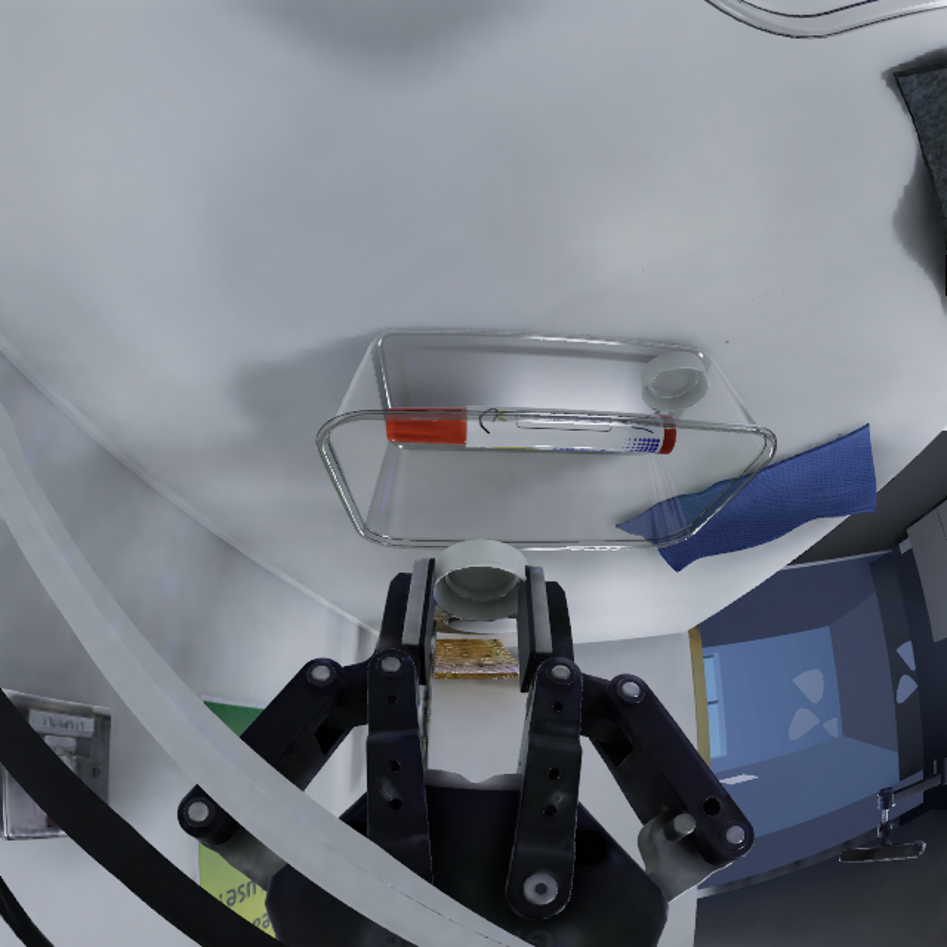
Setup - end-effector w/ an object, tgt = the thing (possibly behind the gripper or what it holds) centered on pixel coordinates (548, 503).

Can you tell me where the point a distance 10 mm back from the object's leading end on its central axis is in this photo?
(481, 594)
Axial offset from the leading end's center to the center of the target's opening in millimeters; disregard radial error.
31.7 mm
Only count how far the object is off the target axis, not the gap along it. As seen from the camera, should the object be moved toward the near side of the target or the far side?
far
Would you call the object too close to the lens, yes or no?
Yes
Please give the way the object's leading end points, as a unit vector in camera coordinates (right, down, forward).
[0.02, -0.65, 0.76]
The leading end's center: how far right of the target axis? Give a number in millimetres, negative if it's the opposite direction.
-25.5
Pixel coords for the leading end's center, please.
(481, 569)
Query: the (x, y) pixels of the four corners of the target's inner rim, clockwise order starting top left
(310, 421), (790, 436), (676, 546), (367, 546)
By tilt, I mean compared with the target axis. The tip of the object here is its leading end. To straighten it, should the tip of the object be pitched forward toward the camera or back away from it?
The tip should be pitched forward toward the camera.
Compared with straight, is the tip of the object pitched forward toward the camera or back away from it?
The tip is pitched back away from the camera.
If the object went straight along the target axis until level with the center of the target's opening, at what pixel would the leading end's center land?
(481, 487)
